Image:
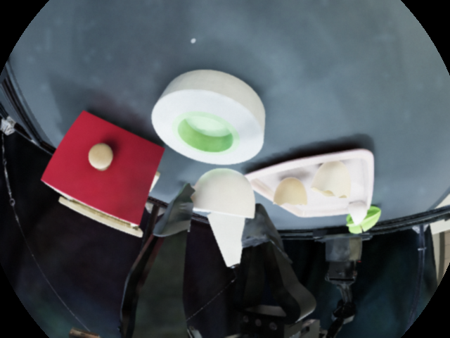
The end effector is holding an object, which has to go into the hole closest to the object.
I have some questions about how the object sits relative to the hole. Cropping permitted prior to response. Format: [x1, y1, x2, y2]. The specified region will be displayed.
[140, 60, 330, 250]
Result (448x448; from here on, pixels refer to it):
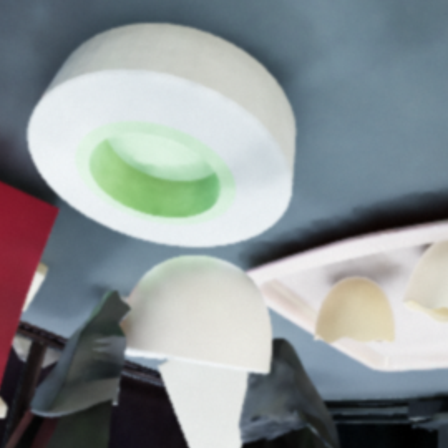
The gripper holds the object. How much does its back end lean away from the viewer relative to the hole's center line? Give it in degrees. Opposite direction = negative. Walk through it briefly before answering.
Leading end at [208, 260]
20 mm back along its center line: [195, 336]
If it were straight, that would be at [193, 333]
The difference has a component of 3.7 px away from the viewer
At about 1.09 px/mm, that's 3.7 / 1.09 = 3.4 mm
Its back end leans asin(3.4 / 20) = 10° that way, so its leading end points toward the viewer
Answer: 10
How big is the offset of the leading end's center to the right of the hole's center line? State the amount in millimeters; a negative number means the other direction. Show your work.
Leading end at [208, 260], hole at [153, 180]
Gap along the axis ≈ 23.7 mm
Pushed straight in, it lands at [222, 188]
Its miss has a component of 69.3 px to the right
Scale that way ≈ 3.39 px/mm
Offset = 69.3 / 3.39 = 20.4 mm
Answer: 20.4
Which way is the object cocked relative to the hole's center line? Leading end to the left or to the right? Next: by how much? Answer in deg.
3 degrees left
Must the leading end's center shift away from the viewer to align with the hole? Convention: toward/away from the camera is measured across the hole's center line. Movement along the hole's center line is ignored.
Yes
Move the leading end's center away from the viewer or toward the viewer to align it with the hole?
Away
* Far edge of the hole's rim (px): [148, 214]
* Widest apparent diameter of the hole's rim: 135 px
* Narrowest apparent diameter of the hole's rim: 78 px
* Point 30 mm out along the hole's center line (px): [125, 270]
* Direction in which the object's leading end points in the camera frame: [0.17, -0.95, 0.27]
